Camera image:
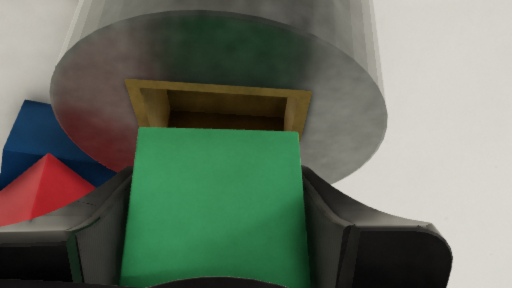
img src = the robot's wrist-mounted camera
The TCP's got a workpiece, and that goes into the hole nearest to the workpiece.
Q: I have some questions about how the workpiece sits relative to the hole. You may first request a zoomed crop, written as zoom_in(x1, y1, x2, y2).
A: zoom_in(70, 8, 350, 288)
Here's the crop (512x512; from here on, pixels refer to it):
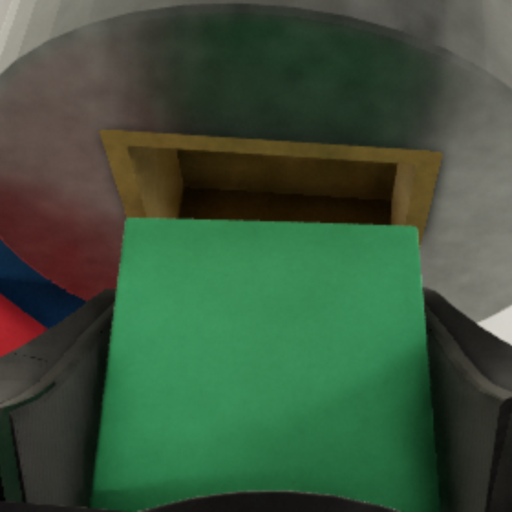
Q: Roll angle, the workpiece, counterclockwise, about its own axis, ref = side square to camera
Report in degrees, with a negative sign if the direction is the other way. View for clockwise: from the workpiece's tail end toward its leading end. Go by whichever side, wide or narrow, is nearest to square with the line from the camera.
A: 0
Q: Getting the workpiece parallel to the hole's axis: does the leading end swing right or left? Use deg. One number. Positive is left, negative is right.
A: -4
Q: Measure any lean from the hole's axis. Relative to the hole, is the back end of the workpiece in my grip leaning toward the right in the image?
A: Yes
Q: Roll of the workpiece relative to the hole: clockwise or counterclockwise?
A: clockwise
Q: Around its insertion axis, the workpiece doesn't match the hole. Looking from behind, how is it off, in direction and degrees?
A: Clockwise by 3°
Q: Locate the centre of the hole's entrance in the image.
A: [275, 233]
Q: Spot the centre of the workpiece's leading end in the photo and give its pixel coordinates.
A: [271, 289]
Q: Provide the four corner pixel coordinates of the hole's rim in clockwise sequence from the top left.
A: [126, 145], [416, 164], [389, 300], [166, 285]
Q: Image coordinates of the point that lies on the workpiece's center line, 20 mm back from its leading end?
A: [268, 385]
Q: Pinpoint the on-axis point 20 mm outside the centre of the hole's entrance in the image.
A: [265, 321]
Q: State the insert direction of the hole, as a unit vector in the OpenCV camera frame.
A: [0.05, -0.85, 0.52]
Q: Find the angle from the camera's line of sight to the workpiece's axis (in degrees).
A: 62
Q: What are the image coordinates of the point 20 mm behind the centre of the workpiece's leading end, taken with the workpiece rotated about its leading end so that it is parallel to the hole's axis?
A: [260, 385]
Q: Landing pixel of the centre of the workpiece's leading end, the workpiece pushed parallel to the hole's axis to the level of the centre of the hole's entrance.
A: [277, 231]
